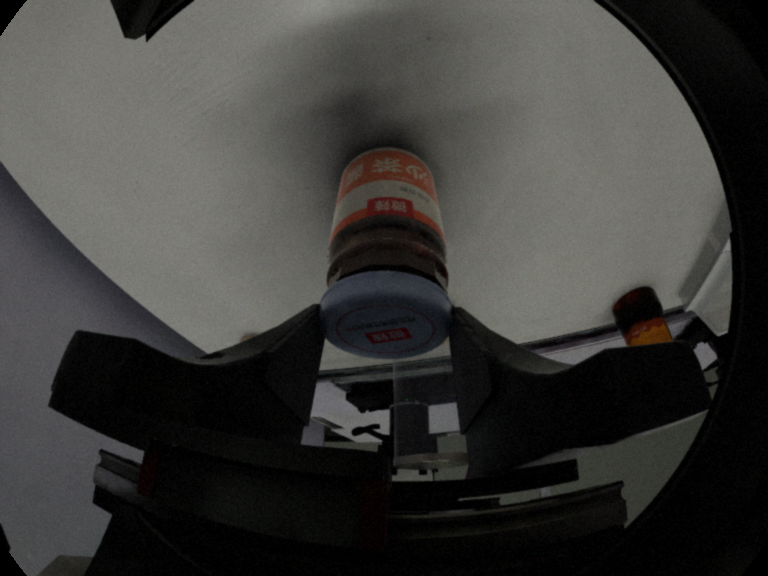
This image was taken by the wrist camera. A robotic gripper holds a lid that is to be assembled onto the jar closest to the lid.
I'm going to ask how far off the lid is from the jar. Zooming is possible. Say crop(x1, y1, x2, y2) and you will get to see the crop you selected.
crop(290, 180, 510, 400)
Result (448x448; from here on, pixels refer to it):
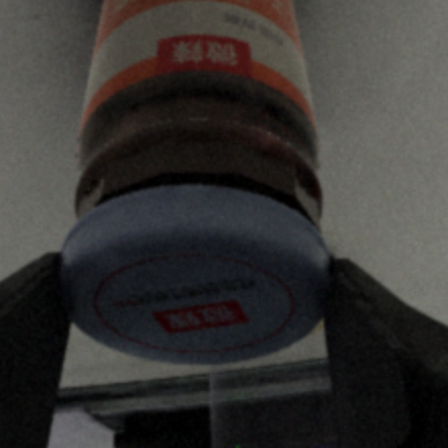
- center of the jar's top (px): [198, 251]
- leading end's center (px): [194, 269]
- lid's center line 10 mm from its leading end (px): [194, 307]
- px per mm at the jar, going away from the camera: 2.5
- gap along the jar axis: 1 mm
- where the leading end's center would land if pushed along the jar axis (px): [194, 265]
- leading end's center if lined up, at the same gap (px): [198, 255]
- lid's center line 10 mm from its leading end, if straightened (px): [194, 306]

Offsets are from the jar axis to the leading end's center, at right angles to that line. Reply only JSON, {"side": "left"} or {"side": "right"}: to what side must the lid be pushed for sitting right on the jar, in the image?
{"side": "right"}

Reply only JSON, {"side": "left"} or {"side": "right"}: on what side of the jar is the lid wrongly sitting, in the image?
{"side": "left"}

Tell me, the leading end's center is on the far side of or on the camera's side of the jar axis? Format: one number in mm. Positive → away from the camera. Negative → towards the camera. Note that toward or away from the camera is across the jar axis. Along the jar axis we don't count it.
6

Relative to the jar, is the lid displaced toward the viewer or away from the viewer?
Away from the viewer

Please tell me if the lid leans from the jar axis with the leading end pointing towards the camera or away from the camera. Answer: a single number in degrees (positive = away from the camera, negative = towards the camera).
0

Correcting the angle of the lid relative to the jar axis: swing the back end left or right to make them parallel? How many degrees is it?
1° right
